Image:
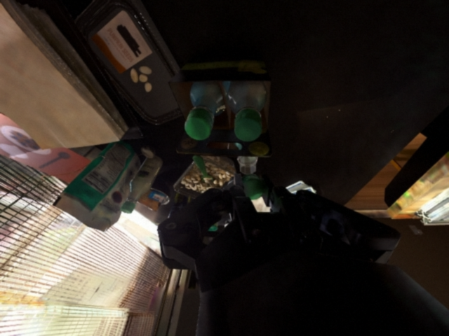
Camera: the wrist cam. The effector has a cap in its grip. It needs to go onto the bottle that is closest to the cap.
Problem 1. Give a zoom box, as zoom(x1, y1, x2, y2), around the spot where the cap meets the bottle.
zoom(200, 130, 300, 230)
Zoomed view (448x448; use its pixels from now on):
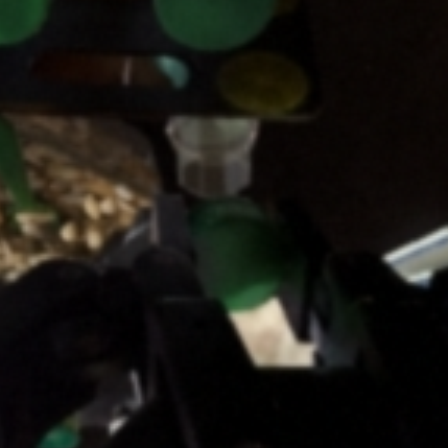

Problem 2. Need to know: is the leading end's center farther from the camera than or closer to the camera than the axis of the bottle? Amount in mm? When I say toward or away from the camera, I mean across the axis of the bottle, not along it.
7 mm farther

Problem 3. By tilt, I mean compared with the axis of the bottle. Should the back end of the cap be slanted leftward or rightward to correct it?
It should be slanted leftward.

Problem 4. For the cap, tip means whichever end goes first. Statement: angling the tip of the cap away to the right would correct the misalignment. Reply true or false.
true

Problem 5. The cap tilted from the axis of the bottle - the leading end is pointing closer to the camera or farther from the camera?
farther

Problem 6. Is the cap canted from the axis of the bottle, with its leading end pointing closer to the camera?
no

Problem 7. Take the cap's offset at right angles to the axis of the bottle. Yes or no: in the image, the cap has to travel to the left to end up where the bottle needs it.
Yes

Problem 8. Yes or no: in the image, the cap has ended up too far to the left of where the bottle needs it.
No
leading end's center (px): [223, 238]
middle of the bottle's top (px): [213, 175]
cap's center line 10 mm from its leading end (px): [230, 252]
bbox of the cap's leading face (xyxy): [177, 193, 270, 281]
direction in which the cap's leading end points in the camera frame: [0.01, -0.25, 0.97]
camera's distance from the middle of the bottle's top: 17.5 cm
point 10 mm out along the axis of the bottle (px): [214, 203]
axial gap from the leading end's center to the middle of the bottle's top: 16 mm
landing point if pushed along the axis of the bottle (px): [221, 190]
